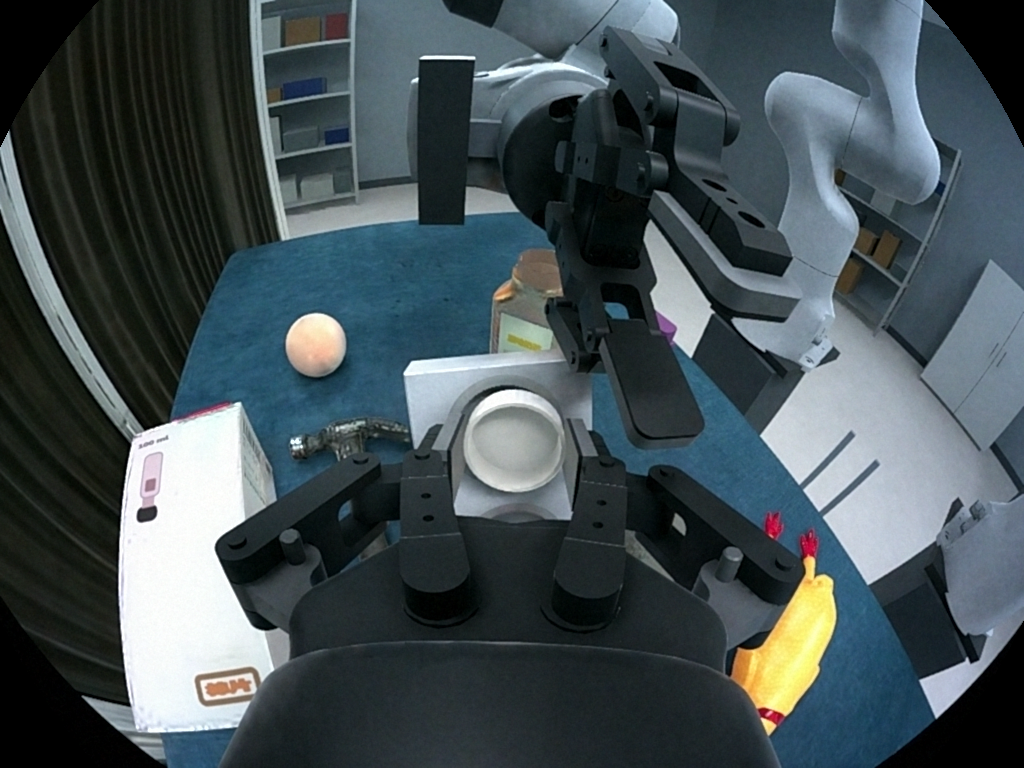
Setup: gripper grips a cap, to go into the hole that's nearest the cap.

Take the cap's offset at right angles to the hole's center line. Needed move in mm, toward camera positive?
-1.4 mm

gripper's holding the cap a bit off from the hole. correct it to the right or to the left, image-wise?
to the left

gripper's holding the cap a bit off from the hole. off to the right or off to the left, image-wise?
to the right

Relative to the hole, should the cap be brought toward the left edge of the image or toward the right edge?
It should be brought toward the left edge.

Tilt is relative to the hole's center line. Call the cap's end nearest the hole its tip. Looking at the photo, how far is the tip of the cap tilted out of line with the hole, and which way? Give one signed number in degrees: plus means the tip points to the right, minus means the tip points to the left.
10°
